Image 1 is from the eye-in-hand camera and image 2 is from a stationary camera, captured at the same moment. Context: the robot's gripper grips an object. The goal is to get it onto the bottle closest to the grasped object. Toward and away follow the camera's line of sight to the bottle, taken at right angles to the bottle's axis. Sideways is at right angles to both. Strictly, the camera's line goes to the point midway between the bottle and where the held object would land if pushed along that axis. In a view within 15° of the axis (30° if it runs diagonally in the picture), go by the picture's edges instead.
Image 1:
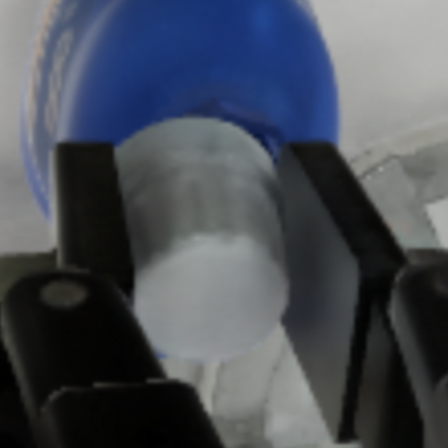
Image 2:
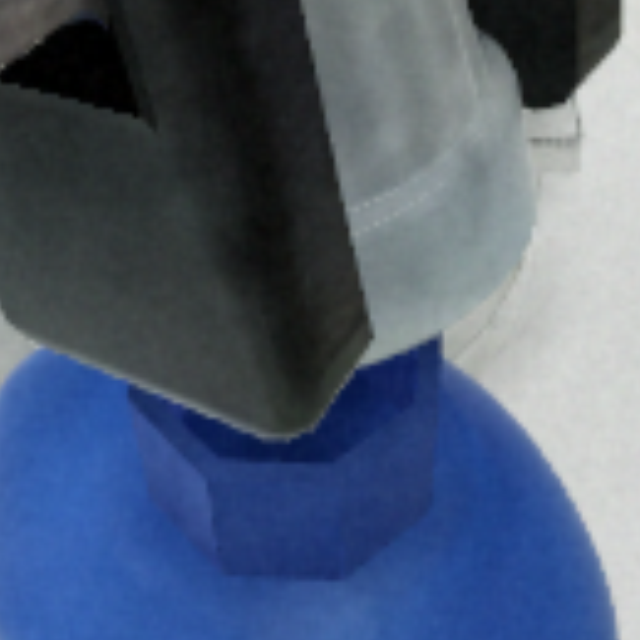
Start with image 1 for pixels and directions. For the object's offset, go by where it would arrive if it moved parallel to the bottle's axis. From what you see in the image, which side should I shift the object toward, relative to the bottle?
The right
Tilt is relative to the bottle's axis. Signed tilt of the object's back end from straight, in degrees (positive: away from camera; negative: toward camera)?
+15°
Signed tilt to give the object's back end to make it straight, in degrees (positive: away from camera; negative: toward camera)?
-15°
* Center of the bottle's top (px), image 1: (230, 185)
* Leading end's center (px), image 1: (185, 198)
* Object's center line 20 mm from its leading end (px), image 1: (206, 285)
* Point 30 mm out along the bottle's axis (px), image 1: (272, 247)
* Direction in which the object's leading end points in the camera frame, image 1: [0.01, -0.41, 0.91]
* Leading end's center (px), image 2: (336, 235)
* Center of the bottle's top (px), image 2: (289, 351)
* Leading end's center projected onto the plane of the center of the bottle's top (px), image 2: (335, 274)
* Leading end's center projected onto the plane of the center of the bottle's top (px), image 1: (182, 192)
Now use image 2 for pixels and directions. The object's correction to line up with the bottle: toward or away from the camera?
Toward
